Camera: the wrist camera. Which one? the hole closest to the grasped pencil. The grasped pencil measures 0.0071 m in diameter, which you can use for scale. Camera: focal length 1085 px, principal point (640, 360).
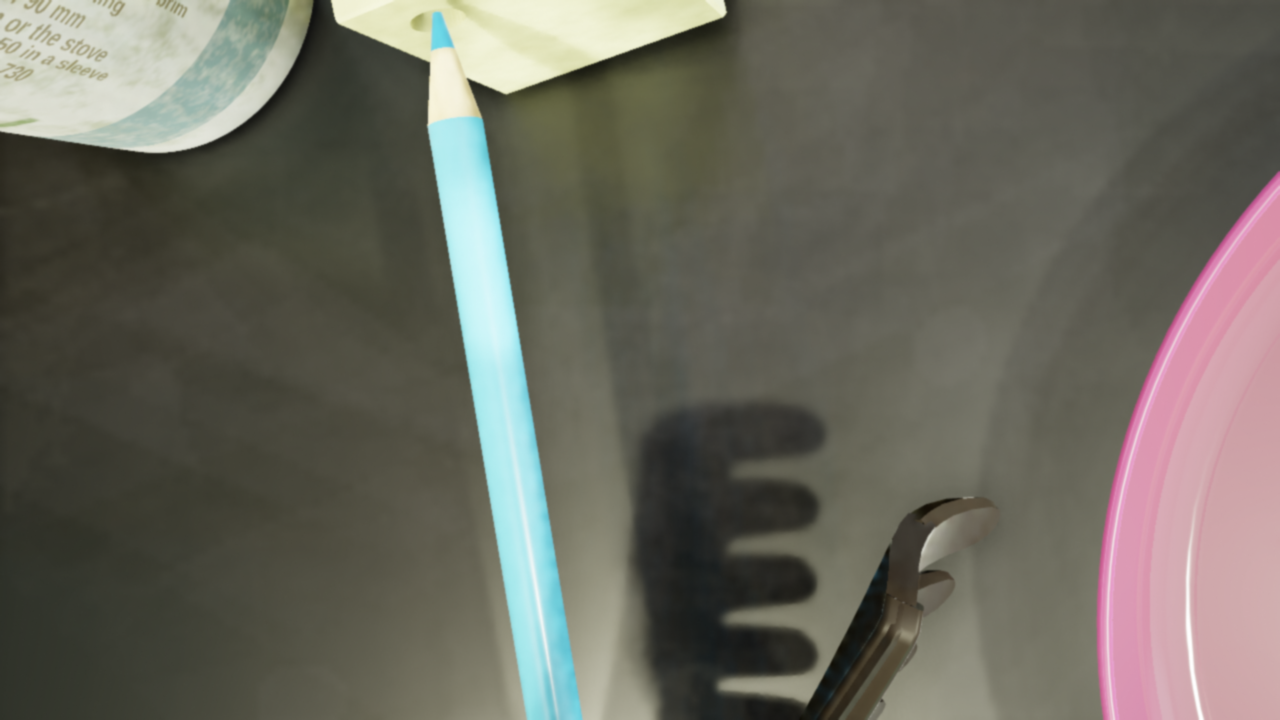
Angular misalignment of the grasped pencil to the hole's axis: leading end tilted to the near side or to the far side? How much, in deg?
near side, 4 degrees

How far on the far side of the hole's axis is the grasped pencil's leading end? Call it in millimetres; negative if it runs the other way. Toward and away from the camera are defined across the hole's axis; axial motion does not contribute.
-9.3

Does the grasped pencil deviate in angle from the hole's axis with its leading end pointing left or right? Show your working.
Leading end at (436, 11)
50 mm back along its center line: (500, 394)
If it were straight, that would be at (517, 390)
The difference has a component of 18.0 px left
At about 7.88 px/mm, that's 18.0 / 7.88 = 2.3 mm
Its rear end leans asin(2.3 / 50) = 3° that way, so its leading end points right
So: right
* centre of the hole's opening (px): (437, 20)
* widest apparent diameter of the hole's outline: 57 px
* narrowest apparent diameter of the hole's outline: 22 px
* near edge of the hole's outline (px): (435, 9)
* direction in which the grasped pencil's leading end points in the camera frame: [-0.16, -0.99, -0.02]
